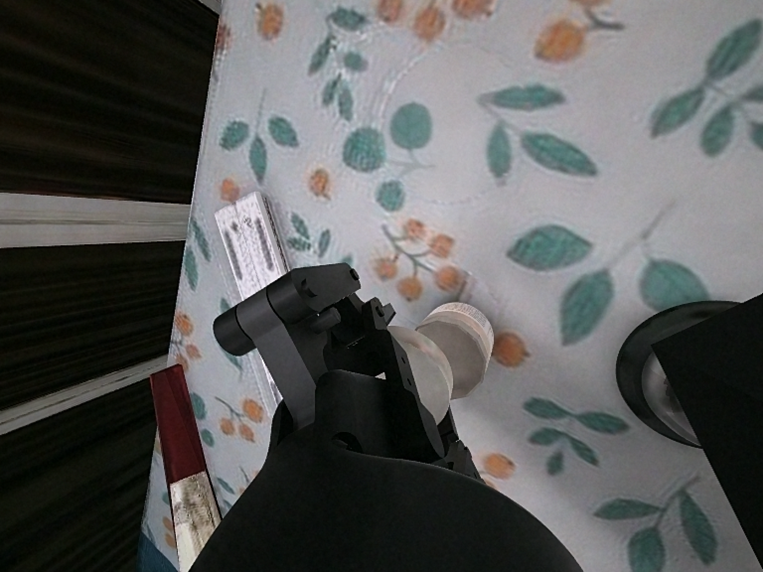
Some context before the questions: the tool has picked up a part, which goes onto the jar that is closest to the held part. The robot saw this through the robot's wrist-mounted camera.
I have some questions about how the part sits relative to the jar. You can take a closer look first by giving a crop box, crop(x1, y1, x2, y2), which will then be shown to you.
crop(340, 260, 550, 470)
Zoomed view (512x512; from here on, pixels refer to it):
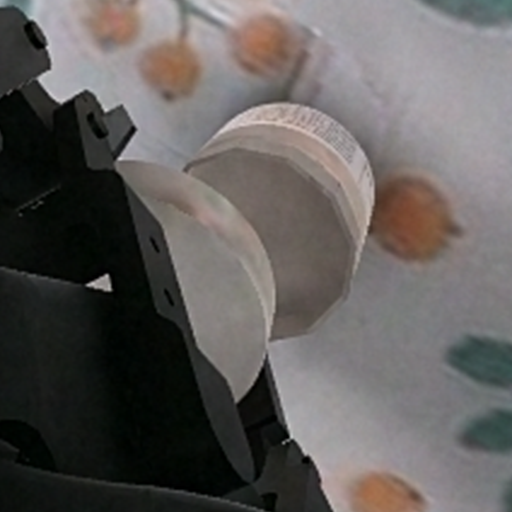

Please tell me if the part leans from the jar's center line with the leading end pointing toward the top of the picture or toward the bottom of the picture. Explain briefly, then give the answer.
Leading end at [141, 279]
10 mm back along its center line: [128, 308]
If it were straight, that would be at [123, 300]
The difference has a component of 6.7 px toward the bottom of the picture
At about 4.69 px/mm, that's 6.7 / 4.69 = 1.4 mm
Its back end leans asin(1.4 / 10) = 8° that way, so its leading end points toward the top of the picture
=> up

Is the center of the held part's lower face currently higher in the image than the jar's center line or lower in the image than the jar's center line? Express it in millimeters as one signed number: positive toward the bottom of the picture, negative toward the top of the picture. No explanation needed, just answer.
-2.9

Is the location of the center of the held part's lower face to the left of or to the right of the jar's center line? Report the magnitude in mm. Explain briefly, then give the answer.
Leading end at [141, 279], jar at [249, 246]
Gap along the axis ≈ 31.5 mm
Pushed straight on, it lands at [187, 224]
Its miss has a component of 63.7 px to the left
Scale that way ≈ 4.07 px/mm
Offset = 63.7 / 4.07 = 15.7 mm
=> 15.7 mm left

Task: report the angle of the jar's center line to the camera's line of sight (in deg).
27

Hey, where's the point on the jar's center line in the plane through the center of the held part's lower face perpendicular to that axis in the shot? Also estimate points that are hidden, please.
[214, 307]
